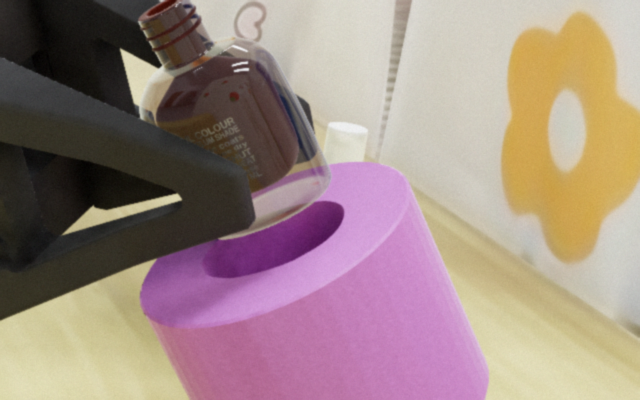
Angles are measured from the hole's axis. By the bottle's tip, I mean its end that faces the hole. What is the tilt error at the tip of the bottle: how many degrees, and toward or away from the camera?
4.1° toward the camera
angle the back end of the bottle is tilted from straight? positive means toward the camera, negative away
-4.1°
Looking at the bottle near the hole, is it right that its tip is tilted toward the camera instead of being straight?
Yes
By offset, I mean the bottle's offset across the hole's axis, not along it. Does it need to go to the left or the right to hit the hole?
left
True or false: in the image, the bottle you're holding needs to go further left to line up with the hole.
True
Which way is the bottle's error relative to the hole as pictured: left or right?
Right
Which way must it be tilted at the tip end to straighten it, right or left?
left
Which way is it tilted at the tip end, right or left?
right
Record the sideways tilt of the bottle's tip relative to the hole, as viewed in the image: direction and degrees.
Right, 3.1°
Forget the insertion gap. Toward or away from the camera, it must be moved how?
Away from the camera
